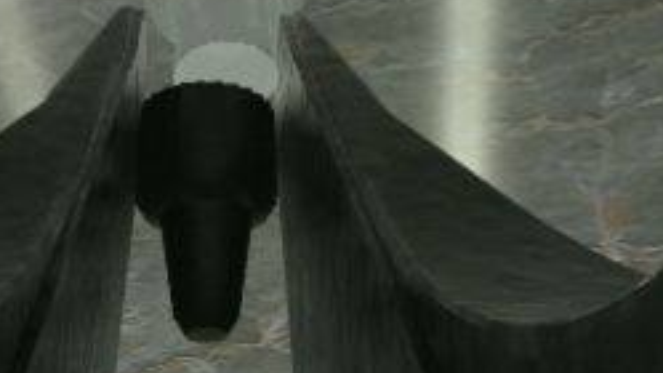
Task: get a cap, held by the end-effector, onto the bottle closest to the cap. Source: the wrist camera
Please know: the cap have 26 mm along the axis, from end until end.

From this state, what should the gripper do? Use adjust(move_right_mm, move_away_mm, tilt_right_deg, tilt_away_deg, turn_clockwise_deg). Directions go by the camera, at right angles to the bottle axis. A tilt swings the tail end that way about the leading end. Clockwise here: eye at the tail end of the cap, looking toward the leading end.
adjust(2.2, -3.0, 0, -13, 0)
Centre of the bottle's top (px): (225,78)
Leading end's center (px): (206,114)
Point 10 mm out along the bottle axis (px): (226,146)
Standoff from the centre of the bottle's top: 2.7 mm
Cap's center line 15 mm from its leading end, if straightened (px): (206,222)
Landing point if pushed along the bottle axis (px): (206,96)
